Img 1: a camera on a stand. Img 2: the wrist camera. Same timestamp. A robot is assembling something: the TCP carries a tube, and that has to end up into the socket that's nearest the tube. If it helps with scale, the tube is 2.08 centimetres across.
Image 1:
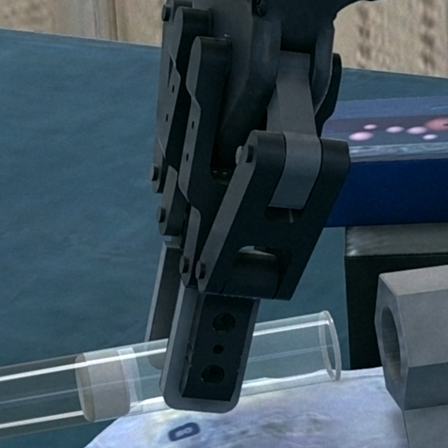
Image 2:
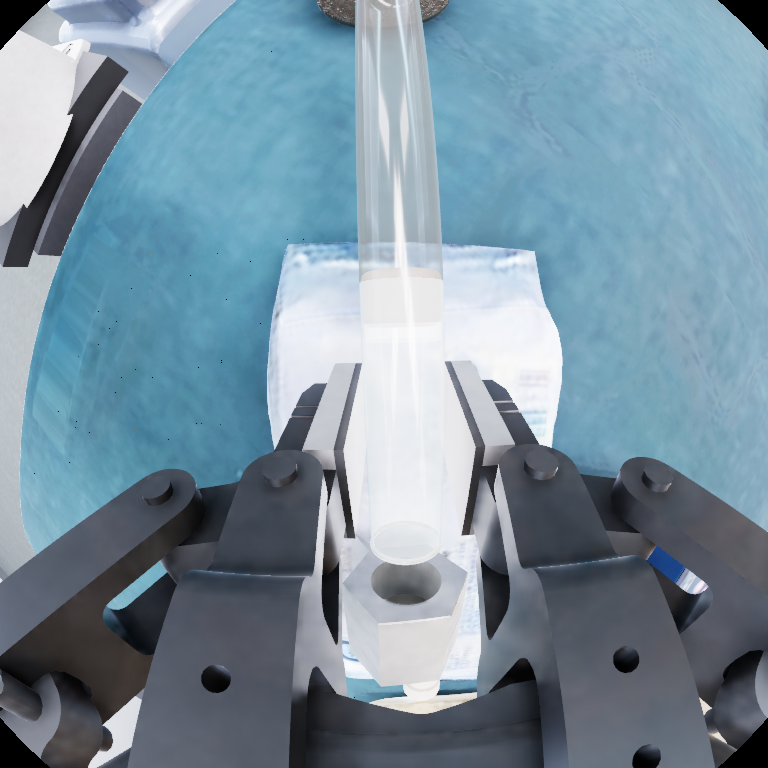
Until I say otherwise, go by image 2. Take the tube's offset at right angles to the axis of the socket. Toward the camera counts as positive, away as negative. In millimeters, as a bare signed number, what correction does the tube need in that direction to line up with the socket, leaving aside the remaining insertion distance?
-2.1

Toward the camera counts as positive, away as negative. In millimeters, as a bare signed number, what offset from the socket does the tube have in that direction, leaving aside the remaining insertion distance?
2.1

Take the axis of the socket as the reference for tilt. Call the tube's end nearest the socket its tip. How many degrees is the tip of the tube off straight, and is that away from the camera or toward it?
1.8°, toward the camera

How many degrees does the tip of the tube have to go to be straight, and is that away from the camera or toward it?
1.8°, away from the camera
